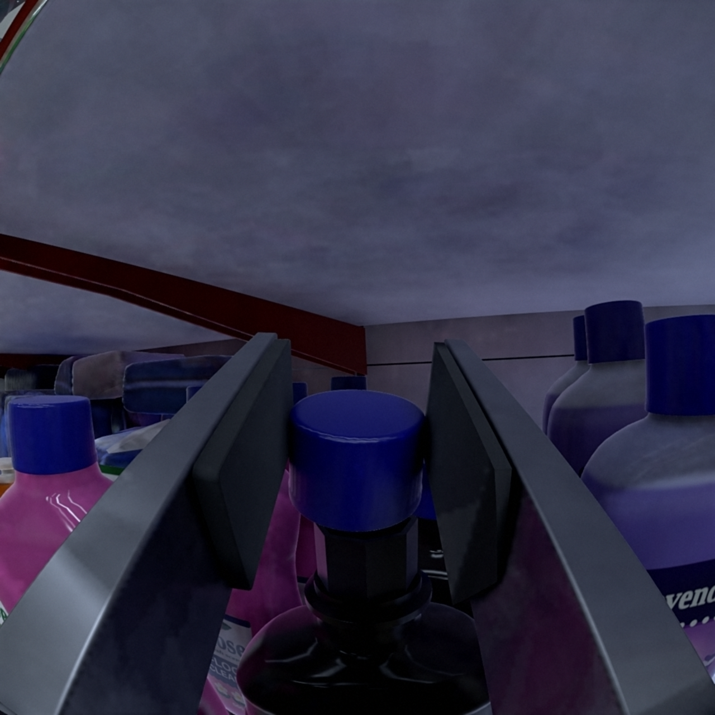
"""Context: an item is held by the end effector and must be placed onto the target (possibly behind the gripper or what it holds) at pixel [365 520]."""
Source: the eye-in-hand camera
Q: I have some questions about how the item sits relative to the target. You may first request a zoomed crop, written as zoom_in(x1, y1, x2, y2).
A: zoom_in(220, 370, 460, 610)
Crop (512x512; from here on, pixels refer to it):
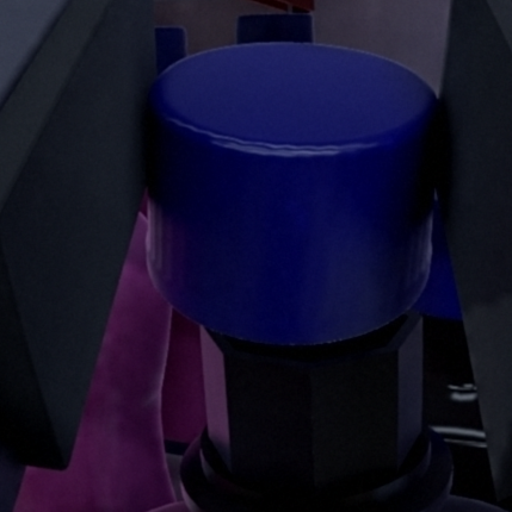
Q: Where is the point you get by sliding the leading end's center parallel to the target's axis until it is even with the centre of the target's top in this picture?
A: (291, 322)
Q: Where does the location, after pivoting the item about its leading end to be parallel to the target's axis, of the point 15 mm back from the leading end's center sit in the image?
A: (282, 112)
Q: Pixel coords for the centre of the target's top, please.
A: (311, 320)
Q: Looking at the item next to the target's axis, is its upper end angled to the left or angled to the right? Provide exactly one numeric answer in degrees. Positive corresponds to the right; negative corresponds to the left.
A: 4
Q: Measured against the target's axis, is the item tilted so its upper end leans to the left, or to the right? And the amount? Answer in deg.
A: Right, 4°
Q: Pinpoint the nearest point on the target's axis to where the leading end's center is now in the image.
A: (309, 255)
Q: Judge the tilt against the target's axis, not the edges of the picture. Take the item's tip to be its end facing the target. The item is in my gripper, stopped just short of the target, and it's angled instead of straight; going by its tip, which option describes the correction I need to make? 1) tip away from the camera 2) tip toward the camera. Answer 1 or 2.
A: 2
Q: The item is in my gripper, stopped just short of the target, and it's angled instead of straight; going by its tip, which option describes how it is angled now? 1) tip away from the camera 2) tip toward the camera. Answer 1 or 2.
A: 1
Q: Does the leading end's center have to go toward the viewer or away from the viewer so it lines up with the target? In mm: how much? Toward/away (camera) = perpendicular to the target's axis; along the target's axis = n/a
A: Away, 0.4 mm
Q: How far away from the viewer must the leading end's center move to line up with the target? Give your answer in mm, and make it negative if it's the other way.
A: 0.4
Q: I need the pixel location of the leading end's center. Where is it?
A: (288, 257)
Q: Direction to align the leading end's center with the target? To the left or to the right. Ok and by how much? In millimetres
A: Right, 2.1 mm
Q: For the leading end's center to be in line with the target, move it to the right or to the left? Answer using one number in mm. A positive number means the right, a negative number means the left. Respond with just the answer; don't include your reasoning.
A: 2.1
